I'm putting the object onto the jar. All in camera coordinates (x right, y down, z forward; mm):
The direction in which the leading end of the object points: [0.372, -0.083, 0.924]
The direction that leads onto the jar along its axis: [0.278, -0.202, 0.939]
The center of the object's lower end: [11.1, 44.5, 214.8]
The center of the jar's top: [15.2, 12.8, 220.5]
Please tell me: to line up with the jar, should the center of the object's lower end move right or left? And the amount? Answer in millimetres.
right, 0.5 mm
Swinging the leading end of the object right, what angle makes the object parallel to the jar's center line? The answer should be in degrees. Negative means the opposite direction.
-5.9
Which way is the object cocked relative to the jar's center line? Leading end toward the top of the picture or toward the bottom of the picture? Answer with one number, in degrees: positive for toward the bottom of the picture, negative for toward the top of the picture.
6.5
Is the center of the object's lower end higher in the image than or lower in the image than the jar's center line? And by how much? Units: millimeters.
lower, 29.7 mm
